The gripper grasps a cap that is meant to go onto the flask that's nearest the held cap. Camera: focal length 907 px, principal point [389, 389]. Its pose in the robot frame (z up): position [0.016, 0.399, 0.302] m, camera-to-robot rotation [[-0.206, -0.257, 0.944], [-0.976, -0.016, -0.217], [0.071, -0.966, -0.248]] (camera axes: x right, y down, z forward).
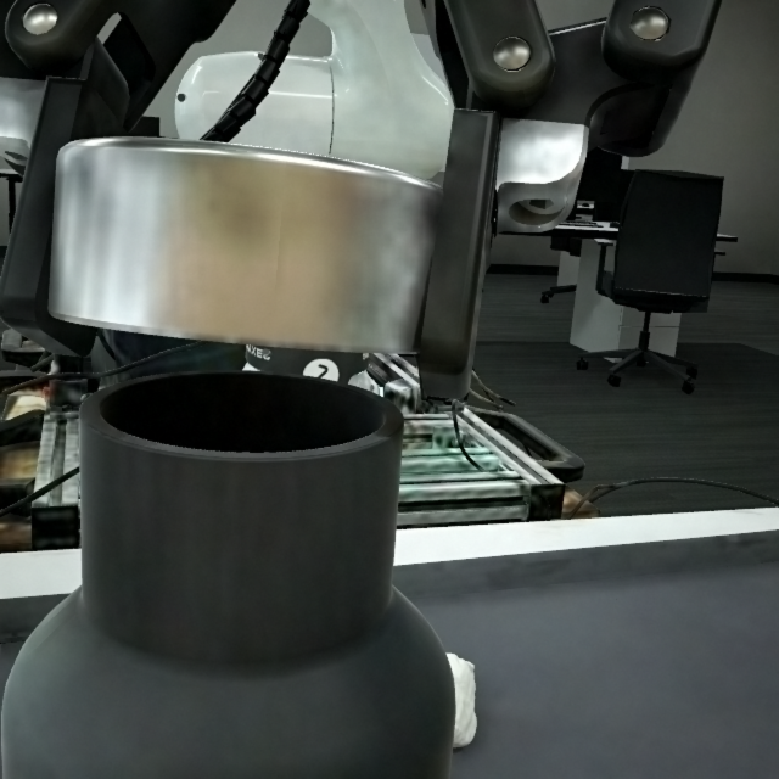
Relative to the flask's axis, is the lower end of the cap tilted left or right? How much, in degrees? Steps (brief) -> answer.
Lower end at [248, 332]
20 mm back along its center line: [260, 196]
If it were straight, that would be at [253, 195]
The difference has a component of 7.0 px right
At about 6.98 px/mm, that's 7.0 / 6.98 = 1.0 mm
Its top leans asin(1.0 / 20) = 3° that way, so its lower end points left
Answer: 3° left
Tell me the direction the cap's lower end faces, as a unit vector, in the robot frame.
[-0.14, 0.06, -0.99]
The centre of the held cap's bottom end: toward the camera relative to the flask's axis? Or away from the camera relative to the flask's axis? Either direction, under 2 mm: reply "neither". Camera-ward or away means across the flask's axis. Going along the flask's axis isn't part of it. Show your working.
Lower end at [248, 332], flask at [246, 406]
Gap along the axis ≈ 11.4 mm
Pushed straight on, it lands at [246, 406]
Its miss has a component of 0.6 px away from the camera
Scale that way ≈ 1.81 px/mm
Offset = 0.6 / 1.81 = 0.3 mm
Answer: neither
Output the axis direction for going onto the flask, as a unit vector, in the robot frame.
[0.00, 0.00, -1.00]
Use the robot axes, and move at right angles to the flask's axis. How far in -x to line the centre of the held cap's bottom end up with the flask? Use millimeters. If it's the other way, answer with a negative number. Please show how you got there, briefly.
Move right ≈ 0.0 mm, along [-0.06, -1.00, 0.00]
Move away from the camera ≈ -0.3 mm, along [1.00, -0.06, 0.00]
x: 0.0 × -0.06 + -0.3 × 1.0 = -0.3 mm
Answer: +0.3
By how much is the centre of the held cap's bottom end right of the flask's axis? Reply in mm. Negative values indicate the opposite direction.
0.0
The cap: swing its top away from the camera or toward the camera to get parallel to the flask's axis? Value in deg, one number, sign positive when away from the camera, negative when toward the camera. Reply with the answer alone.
-8
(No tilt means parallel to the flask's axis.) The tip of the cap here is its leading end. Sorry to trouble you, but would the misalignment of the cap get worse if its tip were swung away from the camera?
No
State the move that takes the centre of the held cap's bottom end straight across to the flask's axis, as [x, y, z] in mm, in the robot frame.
[-0.3, 0.0, 0.0]
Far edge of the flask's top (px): [247, 369]
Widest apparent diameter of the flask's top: 326 px
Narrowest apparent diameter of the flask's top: 89 px
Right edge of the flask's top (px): [404, 411]
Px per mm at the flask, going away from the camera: 1.8
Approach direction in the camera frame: [-0.07, 0.97, 0.25]
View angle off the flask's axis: 74°
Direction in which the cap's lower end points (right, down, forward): [-0.10, 0.99, 0.10]
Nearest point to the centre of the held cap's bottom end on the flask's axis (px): [248, 332]
